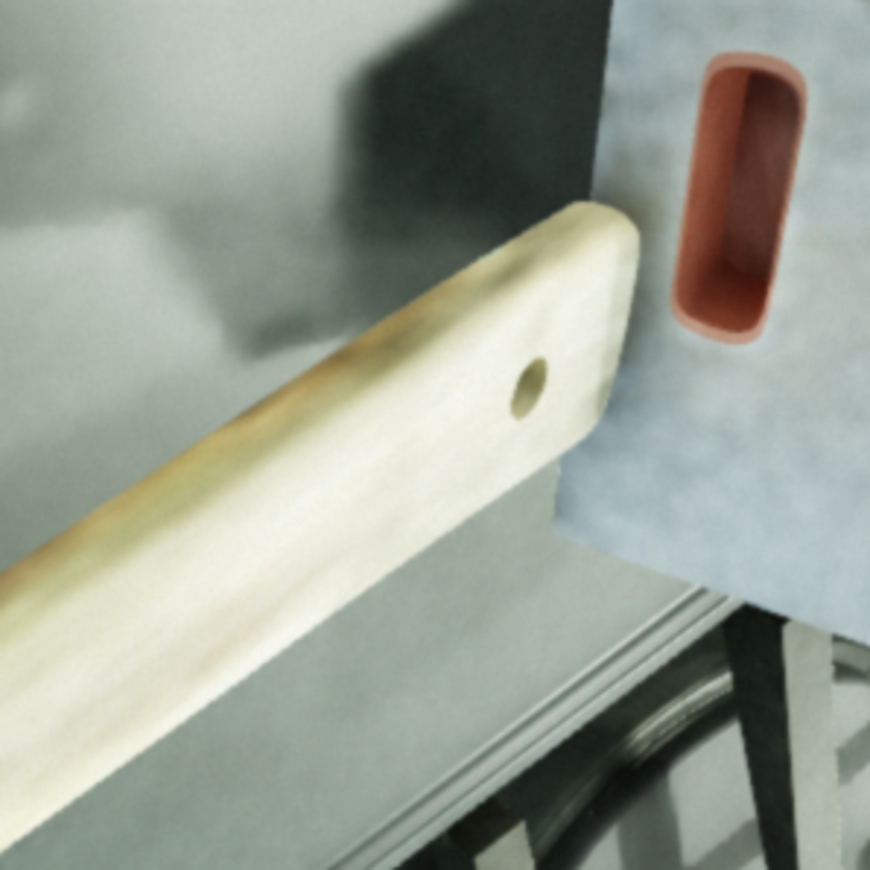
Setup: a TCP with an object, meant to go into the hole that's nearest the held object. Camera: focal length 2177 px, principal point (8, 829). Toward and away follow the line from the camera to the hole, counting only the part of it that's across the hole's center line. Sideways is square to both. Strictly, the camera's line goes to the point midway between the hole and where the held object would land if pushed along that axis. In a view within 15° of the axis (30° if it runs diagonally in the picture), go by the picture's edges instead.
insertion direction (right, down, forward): [0.60, -0.61, 0.52]
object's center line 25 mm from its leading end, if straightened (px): (482, 433)
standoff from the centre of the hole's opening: 2 mm
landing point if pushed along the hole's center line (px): (610, 298)
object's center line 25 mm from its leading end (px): (474, 400)
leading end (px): (601, 307)
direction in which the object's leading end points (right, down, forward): [0.64, -0.49, 0.58]
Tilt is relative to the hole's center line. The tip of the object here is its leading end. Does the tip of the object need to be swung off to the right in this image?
No.
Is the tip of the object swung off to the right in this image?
Yes.
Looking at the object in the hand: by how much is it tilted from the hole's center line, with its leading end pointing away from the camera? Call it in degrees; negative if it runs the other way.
5
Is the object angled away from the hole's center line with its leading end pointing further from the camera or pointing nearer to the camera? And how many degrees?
5 degrees further
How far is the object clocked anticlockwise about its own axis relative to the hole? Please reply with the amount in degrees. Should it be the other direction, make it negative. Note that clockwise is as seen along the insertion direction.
-1
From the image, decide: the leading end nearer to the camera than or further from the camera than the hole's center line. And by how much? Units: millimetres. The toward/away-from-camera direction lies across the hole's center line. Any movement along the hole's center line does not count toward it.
18 mm further
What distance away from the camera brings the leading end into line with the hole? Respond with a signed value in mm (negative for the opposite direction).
-18
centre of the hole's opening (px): (735, 204)
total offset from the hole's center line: 18 mm
